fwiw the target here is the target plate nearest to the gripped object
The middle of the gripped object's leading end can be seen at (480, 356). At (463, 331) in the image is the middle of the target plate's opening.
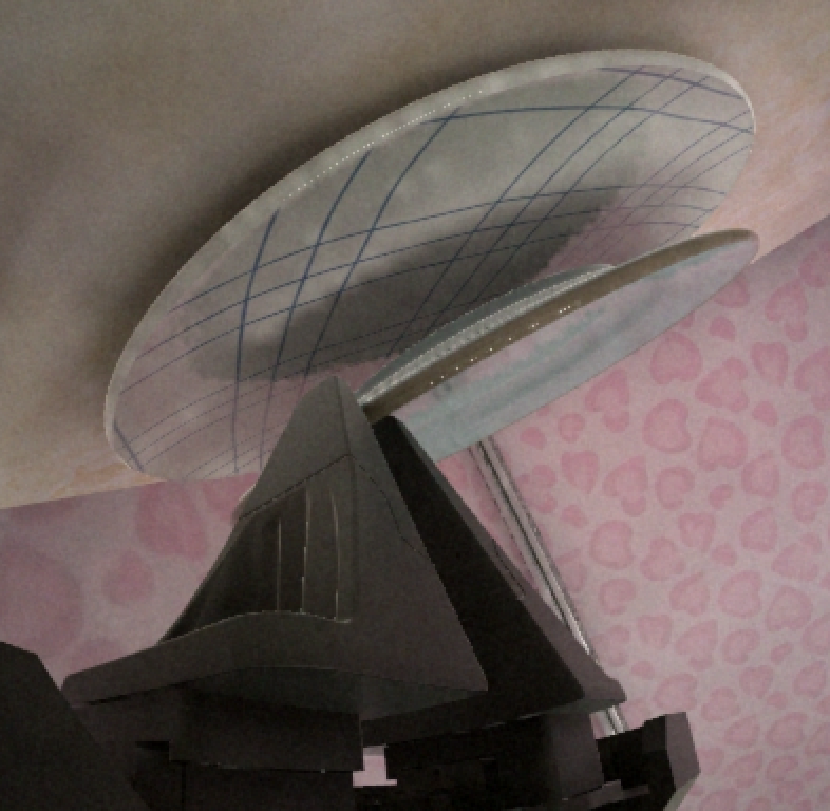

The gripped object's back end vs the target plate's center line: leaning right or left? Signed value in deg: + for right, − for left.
1

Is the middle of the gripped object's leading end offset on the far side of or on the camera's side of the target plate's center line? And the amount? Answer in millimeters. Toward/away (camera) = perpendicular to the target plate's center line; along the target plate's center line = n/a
Unclear from this view: probably between 10.0 mm to the far side and 24.0 mm to the far side. I'd look again from closer, or from another side.

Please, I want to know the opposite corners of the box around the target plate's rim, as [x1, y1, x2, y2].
[122, 72, 746, 476]

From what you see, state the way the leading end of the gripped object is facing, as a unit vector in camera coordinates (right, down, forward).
[-0.45, -0.87, 0.19]

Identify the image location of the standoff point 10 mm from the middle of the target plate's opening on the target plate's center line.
(476, 354)

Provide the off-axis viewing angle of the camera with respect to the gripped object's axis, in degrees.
79°

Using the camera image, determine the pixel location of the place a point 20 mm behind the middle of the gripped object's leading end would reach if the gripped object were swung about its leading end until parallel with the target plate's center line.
(503, 400)

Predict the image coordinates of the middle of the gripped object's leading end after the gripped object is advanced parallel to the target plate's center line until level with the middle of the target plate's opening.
(471, 339)

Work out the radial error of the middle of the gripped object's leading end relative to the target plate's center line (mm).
17.3 mm
